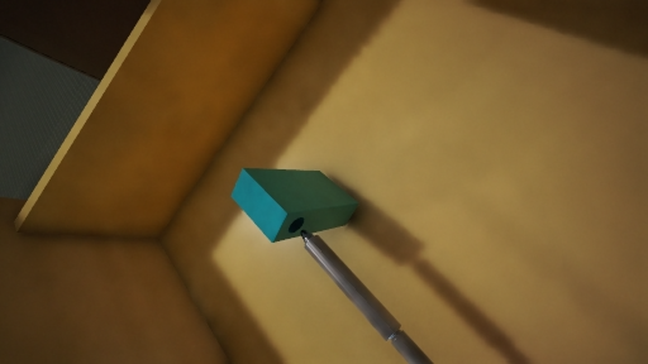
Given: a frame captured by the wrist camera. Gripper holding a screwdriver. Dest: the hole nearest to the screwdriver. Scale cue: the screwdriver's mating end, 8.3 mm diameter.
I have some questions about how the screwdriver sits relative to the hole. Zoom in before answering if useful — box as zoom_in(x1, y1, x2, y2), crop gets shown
zoom_in(260, 160, 390, 290)
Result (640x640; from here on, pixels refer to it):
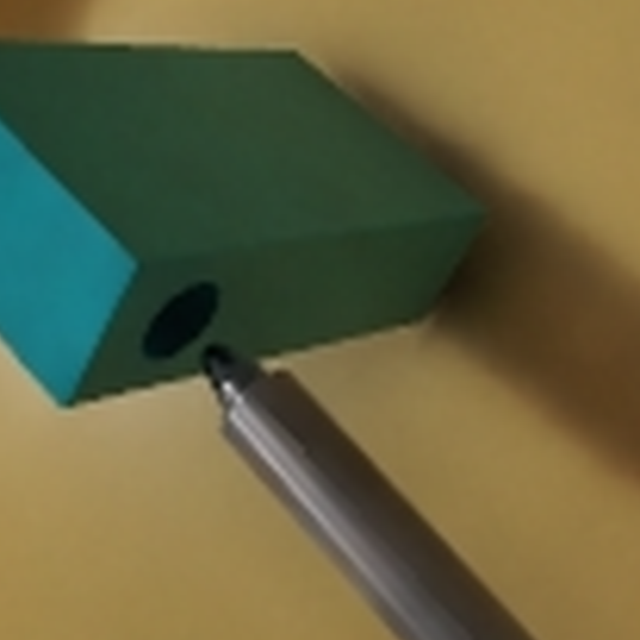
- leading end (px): (206, 346)
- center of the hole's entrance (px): (181, 321)
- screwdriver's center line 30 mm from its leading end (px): (431, 597)
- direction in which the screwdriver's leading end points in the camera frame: [-0.65, -0.61, 0.44]
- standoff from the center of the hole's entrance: 3.4 mm
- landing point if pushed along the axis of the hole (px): (183, 322)
